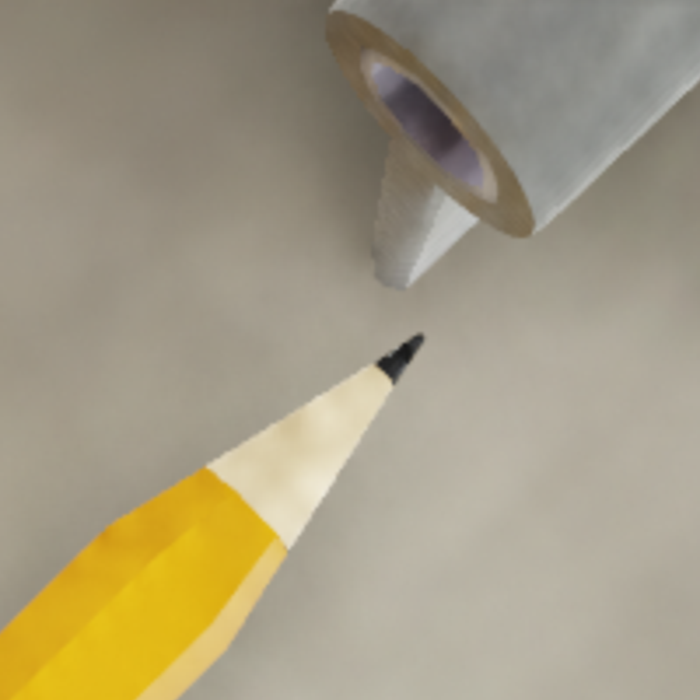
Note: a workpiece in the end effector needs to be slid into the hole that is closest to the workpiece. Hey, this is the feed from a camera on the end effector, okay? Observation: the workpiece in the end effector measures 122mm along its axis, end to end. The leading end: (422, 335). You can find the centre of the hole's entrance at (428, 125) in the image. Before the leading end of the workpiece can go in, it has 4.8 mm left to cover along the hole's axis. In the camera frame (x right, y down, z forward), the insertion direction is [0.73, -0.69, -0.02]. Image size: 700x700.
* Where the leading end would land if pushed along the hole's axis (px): (500, 261)
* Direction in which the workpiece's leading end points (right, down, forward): [0.71, -0.70, -0.04]
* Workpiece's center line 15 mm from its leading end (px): (182, 572)
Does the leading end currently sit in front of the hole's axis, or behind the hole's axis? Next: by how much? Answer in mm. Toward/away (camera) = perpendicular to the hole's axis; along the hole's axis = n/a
7 mm behind
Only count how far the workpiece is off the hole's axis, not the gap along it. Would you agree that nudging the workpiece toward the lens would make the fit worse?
No
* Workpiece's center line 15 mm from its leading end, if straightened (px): (177, 567)
